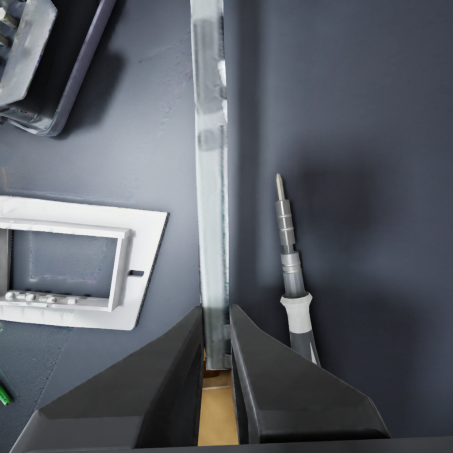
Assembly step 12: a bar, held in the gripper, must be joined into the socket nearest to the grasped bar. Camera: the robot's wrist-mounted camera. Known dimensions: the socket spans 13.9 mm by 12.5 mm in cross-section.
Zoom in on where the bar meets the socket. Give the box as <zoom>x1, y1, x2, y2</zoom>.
<zoom>170, 250, 320, 400</zoom>
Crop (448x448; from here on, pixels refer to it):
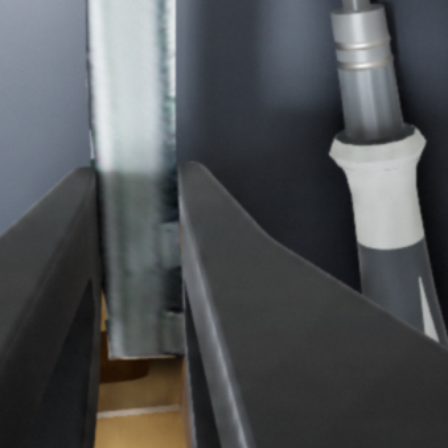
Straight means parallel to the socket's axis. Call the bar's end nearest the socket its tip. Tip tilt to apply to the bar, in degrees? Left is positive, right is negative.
-5.9°
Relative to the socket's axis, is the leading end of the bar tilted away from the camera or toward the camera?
Away
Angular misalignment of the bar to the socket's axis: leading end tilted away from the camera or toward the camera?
Away
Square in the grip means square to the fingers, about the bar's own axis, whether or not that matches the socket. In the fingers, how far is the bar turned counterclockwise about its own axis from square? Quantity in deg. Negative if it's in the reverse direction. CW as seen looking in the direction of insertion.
1.6
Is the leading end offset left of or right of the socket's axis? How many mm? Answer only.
Right, 5.7 mm
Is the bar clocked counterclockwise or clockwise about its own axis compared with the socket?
Counterclockwise
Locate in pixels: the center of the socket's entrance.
(106, 355)
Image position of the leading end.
(146, 336)
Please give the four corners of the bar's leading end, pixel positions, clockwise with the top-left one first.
(109, 314), (182, 310), (186, 360), (106, 365)
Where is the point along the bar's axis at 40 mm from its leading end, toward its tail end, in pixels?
(134, 50)
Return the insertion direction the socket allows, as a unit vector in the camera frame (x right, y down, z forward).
[0.15, 0.99, 0.08]
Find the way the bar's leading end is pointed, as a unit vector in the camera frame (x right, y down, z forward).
[0.03, 0.99, 0.15]
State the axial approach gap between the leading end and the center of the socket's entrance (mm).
1.8 mm
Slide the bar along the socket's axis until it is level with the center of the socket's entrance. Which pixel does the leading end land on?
(148, 349)
